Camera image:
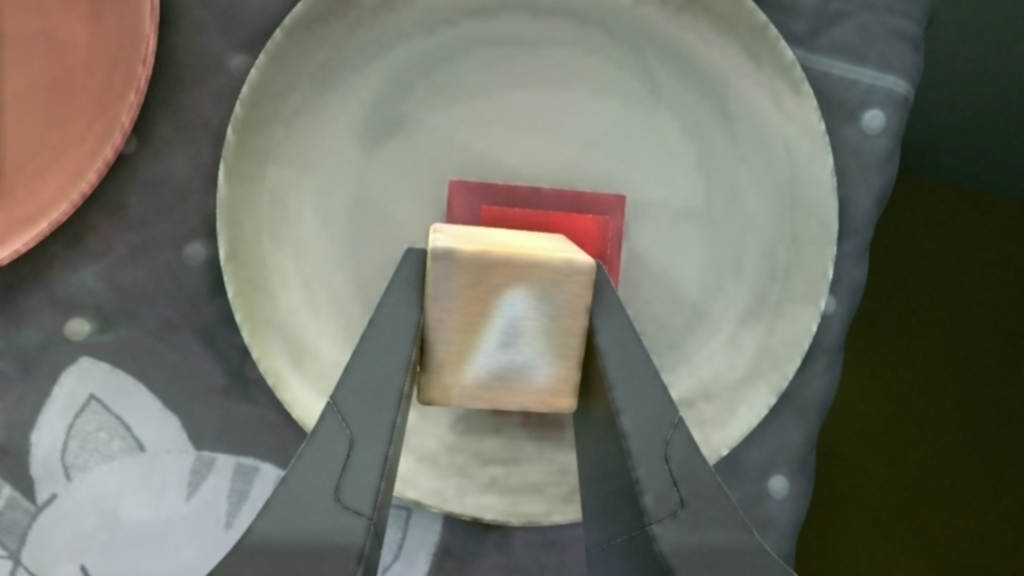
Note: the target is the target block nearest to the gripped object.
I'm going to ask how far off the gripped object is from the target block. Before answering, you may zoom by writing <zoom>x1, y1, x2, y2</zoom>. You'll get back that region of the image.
<zoom>350, 60, 710, 420</zoom>
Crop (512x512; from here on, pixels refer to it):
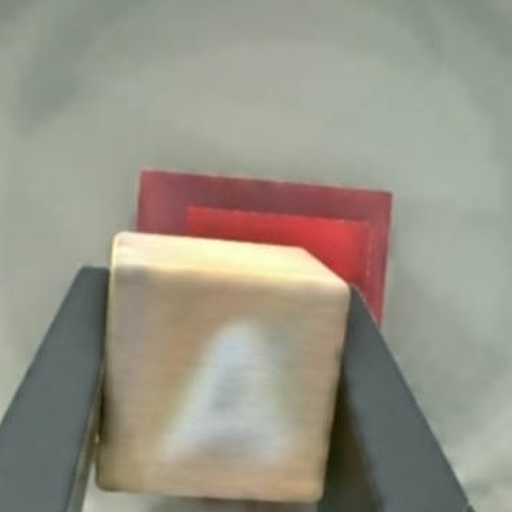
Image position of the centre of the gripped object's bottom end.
[202, 332]
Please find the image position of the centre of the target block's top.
[273, 306]
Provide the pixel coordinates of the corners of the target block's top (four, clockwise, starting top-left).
[187, 205], [373, 222], [357, 407], [172, 392]
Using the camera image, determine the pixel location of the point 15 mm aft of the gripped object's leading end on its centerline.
[211, 359]
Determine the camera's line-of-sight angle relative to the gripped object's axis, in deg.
15.0
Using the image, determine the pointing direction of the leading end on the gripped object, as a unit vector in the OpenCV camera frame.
[-0.11, -0.24, 0.97]
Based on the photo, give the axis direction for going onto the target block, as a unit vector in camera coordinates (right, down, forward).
[-0.04, -0.03, 1.00]
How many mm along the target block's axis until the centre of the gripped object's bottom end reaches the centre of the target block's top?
Unclear when looking along the axis: about 3 to 18 mm. A side view would settle it.
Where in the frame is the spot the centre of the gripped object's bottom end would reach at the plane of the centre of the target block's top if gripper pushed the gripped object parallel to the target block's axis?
[202, 331]
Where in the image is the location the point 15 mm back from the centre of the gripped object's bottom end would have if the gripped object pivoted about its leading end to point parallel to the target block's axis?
[203, 336]
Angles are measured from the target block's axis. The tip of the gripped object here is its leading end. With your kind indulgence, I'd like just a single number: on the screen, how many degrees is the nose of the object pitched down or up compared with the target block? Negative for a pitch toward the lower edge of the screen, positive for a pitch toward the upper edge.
+12.0°
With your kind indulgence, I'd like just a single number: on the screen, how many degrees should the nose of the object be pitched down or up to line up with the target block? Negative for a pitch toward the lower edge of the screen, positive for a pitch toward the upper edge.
-12.0°
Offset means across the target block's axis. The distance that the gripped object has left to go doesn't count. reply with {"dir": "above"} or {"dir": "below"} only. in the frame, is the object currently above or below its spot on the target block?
{"dir": "below"}
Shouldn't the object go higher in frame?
Yes
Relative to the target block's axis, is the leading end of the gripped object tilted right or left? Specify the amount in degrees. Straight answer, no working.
4.3° left
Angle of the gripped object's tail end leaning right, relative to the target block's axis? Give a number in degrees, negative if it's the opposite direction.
4.3
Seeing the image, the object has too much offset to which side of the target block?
The left
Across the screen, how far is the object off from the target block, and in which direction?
11.4 mm to the left
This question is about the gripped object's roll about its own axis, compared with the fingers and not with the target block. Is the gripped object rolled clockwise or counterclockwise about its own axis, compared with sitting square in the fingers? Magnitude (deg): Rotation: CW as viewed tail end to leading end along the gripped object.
0.9° clockwise
